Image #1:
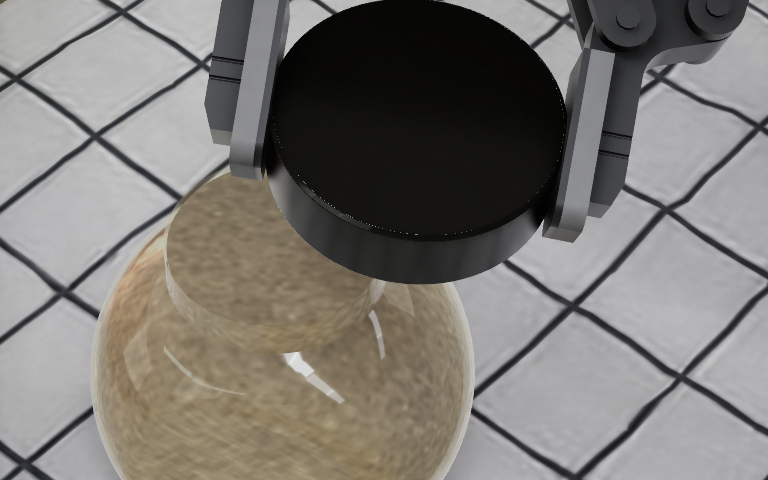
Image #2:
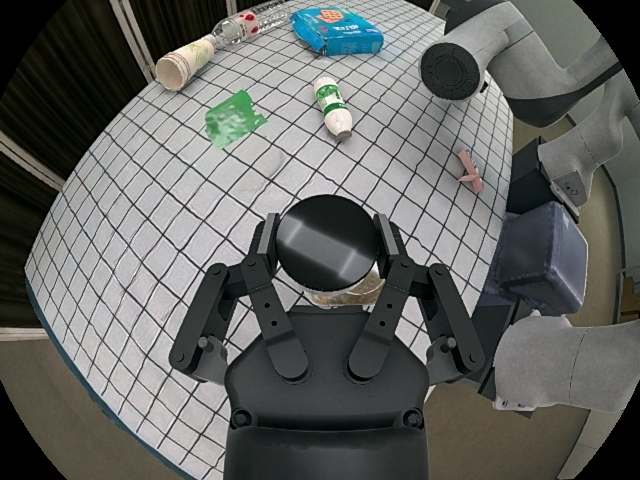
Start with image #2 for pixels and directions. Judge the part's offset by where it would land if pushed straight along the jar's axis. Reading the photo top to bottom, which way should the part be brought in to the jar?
Toward the bottom
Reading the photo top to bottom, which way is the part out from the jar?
Toward the top
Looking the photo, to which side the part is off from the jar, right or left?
Left
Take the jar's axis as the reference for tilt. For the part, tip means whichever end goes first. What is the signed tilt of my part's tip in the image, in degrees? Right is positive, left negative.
6.2°
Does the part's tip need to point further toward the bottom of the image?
No
